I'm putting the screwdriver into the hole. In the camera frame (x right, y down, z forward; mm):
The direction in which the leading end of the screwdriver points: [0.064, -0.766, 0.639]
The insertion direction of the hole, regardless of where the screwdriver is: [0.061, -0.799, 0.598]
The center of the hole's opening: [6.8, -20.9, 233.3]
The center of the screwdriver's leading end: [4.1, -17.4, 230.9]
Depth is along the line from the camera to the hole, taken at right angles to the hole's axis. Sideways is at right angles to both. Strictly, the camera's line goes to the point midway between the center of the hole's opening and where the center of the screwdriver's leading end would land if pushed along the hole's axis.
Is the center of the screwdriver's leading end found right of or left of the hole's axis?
left

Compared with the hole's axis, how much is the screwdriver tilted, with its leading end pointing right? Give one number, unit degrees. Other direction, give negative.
0

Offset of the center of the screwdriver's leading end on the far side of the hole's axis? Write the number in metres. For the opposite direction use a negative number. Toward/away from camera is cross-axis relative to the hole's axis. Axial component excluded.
0.0002

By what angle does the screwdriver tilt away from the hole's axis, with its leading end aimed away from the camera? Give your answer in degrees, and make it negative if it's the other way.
3
